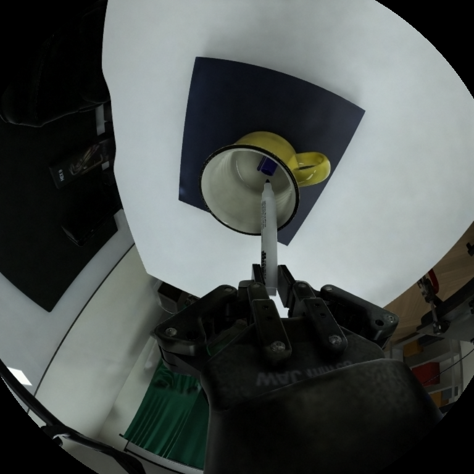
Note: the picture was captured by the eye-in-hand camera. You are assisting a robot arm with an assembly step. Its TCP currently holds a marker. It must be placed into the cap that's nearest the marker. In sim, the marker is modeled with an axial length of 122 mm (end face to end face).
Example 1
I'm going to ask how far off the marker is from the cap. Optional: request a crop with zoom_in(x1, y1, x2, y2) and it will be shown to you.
zoom_in(220, 130, 320, 230)
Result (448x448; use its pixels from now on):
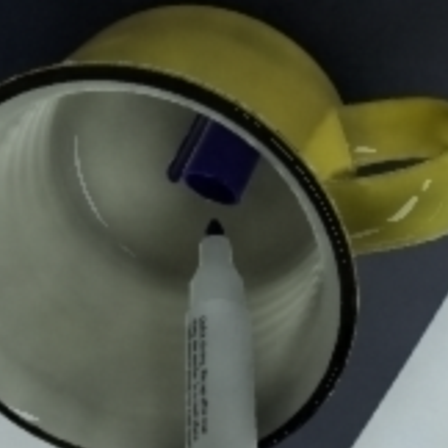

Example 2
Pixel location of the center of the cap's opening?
(210, 189)

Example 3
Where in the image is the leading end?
(214, 219)

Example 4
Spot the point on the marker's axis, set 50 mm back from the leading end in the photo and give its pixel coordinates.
(220, 401)

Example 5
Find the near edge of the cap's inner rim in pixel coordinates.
(214, 179)

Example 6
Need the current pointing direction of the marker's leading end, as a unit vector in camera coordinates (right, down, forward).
[0.05, -0.93, 0.37]

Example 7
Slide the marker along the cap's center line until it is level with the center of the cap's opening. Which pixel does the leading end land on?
(223, 201)

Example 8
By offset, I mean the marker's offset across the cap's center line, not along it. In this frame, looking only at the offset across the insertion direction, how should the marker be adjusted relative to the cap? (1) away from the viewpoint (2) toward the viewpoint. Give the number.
2

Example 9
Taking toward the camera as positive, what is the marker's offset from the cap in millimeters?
-3.5 mm

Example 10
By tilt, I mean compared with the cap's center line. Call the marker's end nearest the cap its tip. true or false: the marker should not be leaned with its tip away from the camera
true

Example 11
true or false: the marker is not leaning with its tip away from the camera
false

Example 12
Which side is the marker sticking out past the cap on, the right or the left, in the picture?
right

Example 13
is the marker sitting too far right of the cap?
yes

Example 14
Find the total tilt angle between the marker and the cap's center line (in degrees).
30.4 degrees
